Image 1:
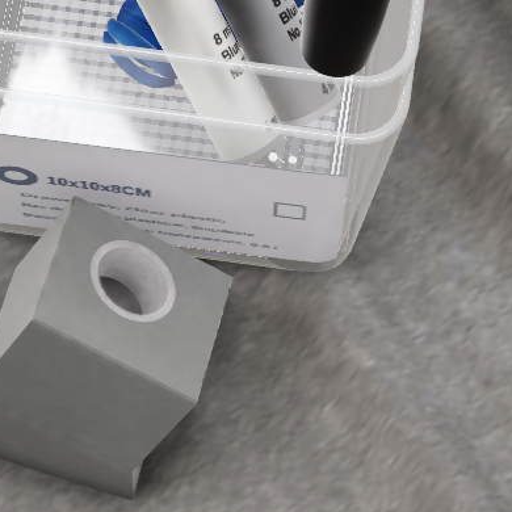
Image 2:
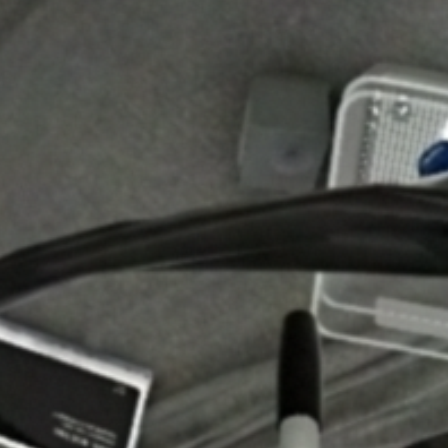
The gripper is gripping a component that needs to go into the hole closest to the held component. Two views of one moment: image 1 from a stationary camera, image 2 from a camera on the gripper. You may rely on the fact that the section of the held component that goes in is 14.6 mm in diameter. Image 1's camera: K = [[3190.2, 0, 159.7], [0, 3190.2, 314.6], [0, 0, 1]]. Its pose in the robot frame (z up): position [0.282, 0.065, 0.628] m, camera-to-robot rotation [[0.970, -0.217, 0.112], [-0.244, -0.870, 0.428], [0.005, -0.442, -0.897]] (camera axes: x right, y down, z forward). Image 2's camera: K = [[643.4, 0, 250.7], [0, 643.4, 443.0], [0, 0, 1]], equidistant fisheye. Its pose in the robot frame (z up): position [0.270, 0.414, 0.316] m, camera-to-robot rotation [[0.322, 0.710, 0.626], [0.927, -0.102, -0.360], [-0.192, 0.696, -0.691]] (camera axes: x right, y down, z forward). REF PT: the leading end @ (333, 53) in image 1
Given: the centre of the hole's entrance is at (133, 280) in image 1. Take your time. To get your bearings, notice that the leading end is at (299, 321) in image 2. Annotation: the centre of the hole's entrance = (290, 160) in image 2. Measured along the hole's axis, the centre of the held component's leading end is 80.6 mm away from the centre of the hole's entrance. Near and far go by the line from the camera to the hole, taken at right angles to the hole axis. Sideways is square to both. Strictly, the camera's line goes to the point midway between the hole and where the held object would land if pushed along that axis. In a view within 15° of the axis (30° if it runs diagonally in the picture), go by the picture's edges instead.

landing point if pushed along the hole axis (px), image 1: (143, 272)
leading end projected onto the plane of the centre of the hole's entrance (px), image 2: (297, 164)
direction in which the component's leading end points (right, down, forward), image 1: [-0.10, 0.55, 0.83]
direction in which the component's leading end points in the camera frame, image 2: [0.06, -0.77, 0.64]
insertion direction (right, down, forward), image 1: [-0.44, 0.49, 0.75]
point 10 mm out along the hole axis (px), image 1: (154, 255)
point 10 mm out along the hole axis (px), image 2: (291, 177)

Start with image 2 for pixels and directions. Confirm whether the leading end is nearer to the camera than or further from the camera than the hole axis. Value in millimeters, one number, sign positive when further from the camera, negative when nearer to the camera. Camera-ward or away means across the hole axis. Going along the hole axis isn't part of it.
+2.3

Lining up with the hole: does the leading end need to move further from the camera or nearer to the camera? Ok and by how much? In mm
2.3 mm nearer
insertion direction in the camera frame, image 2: [0.03, -0.94, 0.34]

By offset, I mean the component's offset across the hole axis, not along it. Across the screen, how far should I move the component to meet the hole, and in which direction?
2.9 mm to the left
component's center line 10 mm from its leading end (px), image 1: (342, 19)

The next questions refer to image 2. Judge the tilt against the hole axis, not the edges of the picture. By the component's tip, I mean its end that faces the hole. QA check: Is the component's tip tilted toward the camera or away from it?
The tip is tilted 20° away from the camera.

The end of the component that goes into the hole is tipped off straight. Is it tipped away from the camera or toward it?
away
